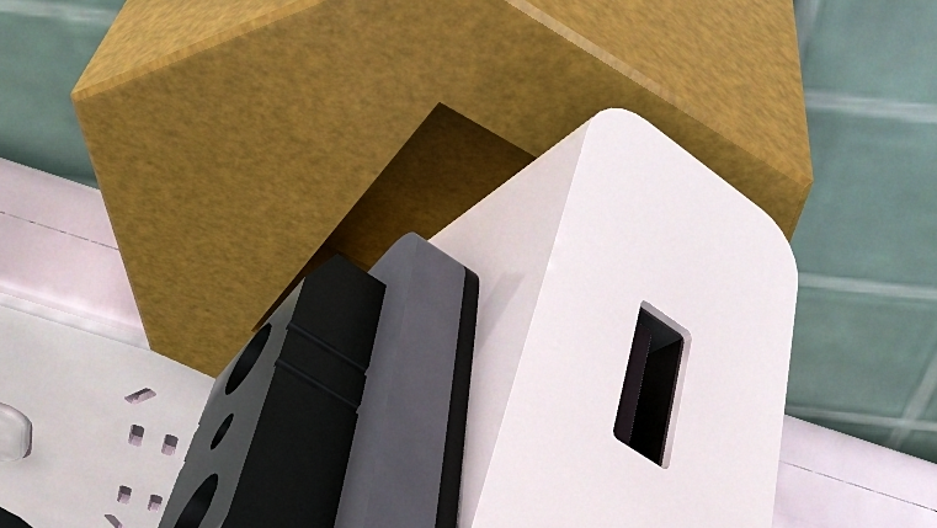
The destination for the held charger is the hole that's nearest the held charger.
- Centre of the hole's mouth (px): (430, 281)
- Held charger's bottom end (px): (541, 267)
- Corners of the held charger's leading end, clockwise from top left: (350, 296), (615, 96), (790, 230), (491, 384)
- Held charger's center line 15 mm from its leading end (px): (507, 383)
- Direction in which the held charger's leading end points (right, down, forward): [0.27, -0.76, 0.59]
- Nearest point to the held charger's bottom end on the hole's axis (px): (416, 346)
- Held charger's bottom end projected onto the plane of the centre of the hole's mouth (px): (549, 200)
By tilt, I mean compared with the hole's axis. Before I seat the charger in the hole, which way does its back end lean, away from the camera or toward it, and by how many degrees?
Away from the camera, by 5 degrees.
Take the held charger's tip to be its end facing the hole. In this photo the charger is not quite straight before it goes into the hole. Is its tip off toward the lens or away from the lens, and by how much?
Toward the lens, 5°
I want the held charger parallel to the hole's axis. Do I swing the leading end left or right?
Left
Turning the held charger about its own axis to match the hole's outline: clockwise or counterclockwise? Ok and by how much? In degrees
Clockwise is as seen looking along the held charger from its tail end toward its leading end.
4 deg counterclockwise
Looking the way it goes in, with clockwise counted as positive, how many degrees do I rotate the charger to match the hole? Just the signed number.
-4
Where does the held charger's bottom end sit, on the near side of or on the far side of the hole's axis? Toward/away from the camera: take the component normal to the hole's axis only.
Near side
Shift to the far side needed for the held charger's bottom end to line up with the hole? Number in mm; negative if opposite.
17.8
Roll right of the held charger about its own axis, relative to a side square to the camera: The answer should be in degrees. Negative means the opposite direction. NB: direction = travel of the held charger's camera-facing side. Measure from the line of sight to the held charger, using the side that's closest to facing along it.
28
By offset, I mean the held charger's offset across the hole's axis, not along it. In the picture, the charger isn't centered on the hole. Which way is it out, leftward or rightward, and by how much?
Rightward, 12.5 mm
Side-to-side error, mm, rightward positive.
12.5 mm
